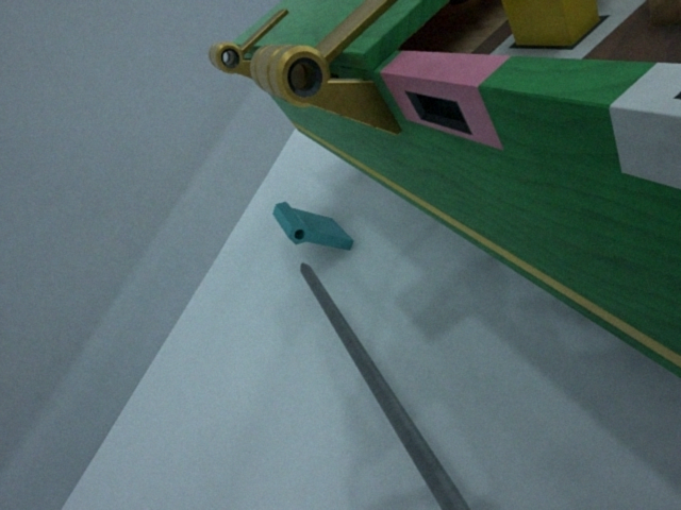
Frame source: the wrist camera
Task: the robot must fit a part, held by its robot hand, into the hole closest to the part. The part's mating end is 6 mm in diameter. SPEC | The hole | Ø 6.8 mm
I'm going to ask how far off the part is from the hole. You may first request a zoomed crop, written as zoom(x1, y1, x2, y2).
zoom(230, 190, 340, 300)
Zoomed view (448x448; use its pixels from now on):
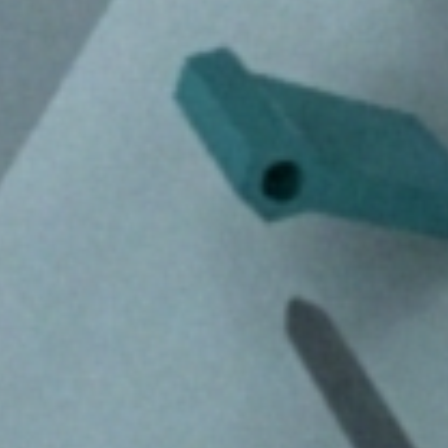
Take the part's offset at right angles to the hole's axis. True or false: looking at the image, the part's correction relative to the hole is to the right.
True
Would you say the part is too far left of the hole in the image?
Yes
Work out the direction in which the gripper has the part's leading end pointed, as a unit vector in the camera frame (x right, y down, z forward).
[-0.34, -0.39, 0.85]
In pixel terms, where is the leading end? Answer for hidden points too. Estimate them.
[294, 304]
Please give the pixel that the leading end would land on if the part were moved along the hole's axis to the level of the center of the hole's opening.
[226, 198]
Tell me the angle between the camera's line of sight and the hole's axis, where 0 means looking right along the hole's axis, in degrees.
30
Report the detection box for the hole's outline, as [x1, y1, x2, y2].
[260, 160, 304, 202]
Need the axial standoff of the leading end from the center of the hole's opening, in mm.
33.9
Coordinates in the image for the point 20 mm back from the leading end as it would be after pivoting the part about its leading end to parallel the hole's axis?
[343, 382]
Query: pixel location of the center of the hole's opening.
[282, 181]
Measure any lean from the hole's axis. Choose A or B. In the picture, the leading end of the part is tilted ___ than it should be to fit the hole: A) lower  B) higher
A
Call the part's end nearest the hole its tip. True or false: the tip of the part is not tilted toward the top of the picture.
True
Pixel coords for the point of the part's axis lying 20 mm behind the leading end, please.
[337, 374]
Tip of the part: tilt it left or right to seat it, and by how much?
Left by 2°
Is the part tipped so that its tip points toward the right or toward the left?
Its tip points toward the right.
